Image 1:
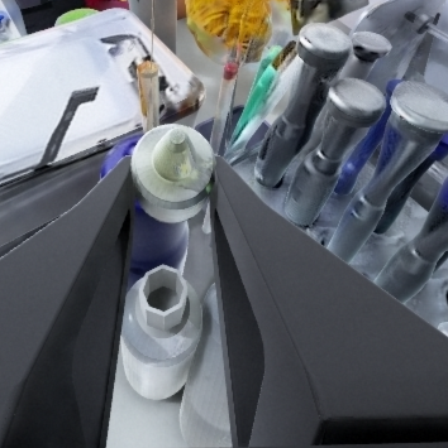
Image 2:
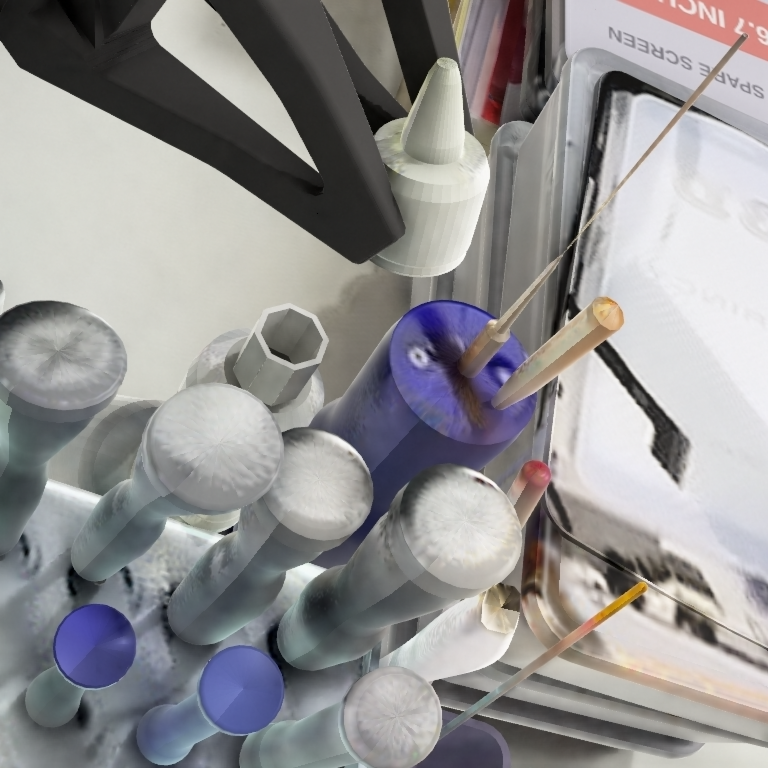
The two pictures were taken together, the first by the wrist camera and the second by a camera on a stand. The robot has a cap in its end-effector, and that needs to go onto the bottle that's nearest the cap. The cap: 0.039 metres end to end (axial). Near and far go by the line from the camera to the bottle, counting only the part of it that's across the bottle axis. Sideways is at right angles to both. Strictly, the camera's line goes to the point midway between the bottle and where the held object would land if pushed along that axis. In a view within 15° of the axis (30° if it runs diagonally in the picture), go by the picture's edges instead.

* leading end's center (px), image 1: (171, 185)
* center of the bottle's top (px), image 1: (163, 289)
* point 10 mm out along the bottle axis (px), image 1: (163, 278)
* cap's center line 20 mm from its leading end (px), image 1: (172, 163)
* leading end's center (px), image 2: (409, 237)
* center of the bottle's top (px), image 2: (292, 335)
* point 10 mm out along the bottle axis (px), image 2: (306, 313)
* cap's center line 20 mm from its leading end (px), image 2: (430, 154)
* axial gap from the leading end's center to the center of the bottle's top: 54.5 mm
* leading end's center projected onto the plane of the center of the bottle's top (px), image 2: (316, 371)
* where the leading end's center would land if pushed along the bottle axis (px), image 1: (169, 261)

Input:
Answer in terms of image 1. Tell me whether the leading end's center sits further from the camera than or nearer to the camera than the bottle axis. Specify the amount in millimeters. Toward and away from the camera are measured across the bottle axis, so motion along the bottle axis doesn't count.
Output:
10.3 mm further

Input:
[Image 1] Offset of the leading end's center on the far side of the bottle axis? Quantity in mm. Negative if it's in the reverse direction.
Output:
+10.3

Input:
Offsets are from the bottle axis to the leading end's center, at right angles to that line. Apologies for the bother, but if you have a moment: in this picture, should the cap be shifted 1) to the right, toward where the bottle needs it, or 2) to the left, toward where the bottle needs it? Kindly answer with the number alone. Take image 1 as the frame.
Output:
2

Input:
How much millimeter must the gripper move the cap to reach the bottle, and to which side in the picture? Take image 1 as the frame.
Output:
2.1 mm to the left

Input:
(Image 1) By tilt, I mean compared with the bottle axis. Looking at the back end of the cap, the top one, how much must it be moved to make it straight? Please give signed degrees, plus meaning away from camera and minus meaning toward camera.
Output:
+16.4°

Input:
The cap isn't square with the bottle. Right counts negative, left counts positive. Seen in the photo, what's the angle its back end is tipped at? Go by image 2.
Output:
15.8°
